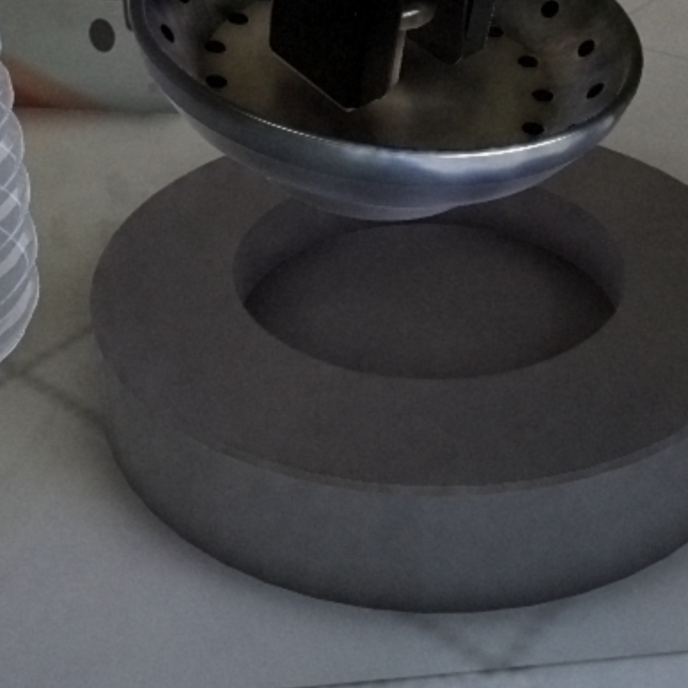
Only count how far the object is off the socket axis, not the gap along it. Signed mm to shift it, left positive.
-10.5 mm

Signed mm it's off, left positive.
10.5 mm

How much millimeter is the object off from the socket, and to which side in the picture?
10.5 mm to the left

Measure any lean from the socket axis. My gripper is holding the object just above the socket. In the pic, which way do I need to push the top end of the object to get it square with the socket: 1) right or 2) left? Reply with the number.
2

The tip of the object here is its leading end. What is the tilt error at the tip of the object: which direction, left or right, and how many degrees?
Left, 8°

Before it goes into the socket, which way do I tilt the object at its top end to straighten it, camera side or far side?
Far side

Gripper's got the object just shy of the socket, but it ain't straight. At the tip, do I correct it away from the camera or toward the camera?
Toward

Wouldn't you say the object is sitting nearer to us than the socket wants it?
Yes

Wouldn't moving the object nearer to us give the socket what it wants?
No
